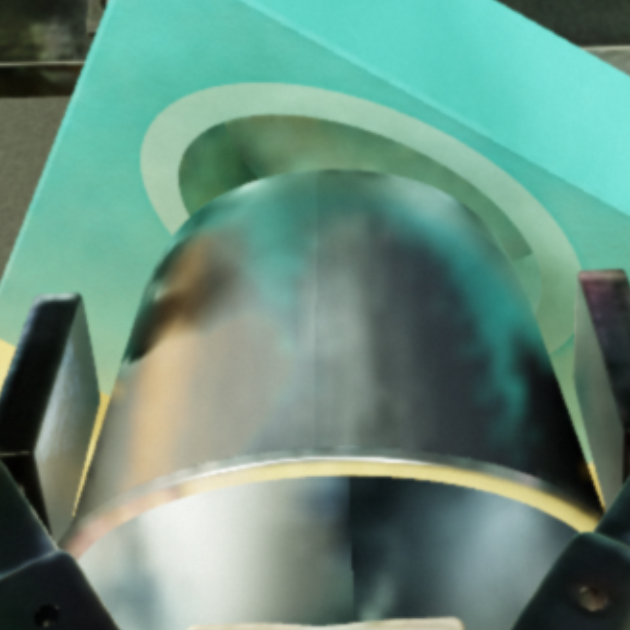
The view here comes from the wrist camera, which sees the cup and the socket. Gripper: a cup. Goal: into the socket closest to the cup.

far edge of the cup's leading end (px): (303, 367)
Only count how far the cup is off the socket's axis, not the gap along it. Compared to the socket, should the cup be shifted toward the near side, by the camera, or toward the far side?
Toward the far side, 7 mm.
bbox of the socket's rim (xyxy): [178, 114, 541, 350]
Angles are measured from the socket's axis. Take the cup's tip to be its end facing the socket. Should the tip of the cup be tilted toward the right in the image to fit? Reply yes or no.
yes
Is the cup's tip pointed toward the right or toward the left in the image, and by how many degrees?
Toward the left, 19.5°
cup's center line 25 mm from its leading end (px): (335, 408)
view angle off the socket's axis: 59.8°
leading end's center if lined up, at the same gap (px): (330, 296)
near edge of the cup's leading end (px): (368, 164)
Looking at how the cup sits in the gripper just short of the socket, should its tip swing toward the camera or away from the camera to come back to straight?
Its tip should swing 10.3° toward the camera.
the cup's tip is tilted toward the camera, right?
no
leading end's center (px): (332, 275)
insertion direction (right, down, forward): [0.35, -0.74, 0.57]
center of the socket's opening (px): (354, 242)
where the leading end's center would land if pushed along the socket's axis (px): (356, 220)
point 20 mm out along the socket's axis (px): (313, 338)
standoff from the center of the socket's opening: 12 mm
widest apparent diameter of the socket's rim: 385 px
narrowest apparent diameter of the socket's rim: 196 px
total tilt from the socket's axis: 22.0°
